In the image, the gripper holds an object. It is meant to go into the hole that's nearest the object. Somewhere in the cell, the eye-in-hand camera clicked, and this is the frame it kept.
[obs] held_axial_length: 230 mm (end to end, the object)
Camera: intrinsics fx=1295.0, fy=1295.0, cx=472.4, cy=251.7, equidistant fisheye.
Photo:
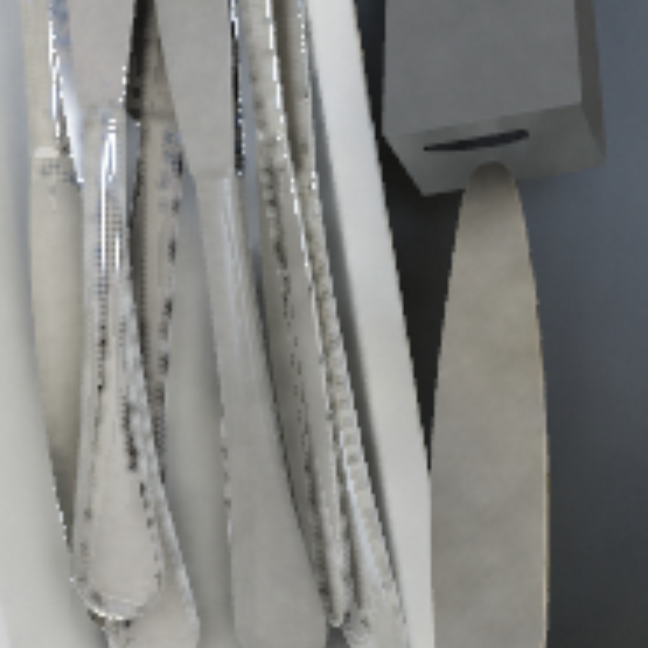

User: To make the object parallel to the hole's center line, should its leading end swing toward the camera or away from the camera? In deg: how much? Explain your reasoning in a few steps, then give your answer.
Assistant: If it were straight, the object would be seen about 59° from end-on
It's seen about 50° from end-on
Its back end leans 59 - 50 = 9° toward the camera, so its leading end points away from the camera
So: 9° toward
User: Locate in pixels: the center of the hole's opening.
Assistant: [477, 143]
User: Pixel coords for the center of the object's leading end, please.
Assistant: [489, 162]
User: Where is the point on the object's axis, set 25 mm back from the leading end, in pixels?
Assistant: [491, 283]
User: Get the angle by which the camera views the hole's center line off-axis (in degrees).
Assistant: 58
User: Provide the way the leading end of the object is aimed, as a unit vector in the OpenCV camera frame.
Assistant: [-0.01, -0.81, 0.58]
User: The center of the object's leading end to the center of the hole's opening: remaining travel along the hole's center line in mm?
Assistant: 2.3 mm
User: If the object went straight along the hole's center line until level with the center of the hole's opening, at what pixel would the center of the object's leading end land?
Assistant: [488, 151]
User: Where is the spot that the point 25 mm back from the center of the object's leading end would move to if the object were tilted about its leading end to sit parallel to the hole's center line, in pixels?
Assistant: [492, 294]
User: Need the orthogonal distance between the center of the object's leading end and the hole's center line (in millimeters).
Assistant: 3.4
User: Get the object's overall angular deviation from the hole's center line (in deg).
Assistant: 8
